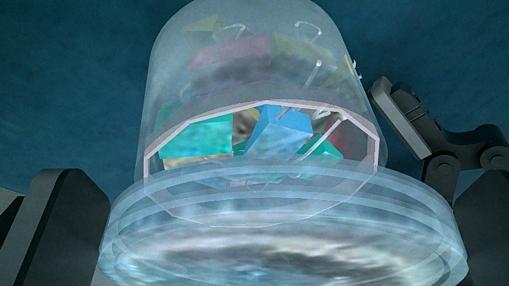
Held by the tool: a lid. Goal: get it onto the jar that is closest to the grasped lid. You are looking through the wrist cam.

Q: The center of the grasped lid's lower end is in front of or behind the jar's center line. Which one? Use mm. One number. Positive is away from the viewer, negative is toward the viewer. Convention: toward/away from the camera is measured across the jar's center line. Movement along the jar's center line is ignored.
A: -11.7
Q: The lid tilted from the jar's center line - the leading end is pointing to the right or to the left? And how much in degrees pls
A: 8° right
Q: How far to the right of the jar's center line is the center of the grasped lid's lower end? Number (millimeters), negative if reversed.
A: 1.9
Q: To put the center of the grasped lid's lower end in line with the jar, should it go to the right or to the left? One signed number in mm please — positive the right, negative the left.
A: -1.9
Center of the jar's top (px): (262, 182)
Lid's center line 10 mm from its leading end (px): (276, 276)
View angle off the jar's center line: 61°
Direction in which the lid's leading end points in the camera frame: [0.03, -0.80, 0.59]
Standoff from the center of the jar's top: 29.3 mm
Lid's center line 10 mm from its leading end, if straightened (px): (280, 276)
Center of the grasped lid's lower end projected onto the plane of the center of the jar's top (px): (265, 166)
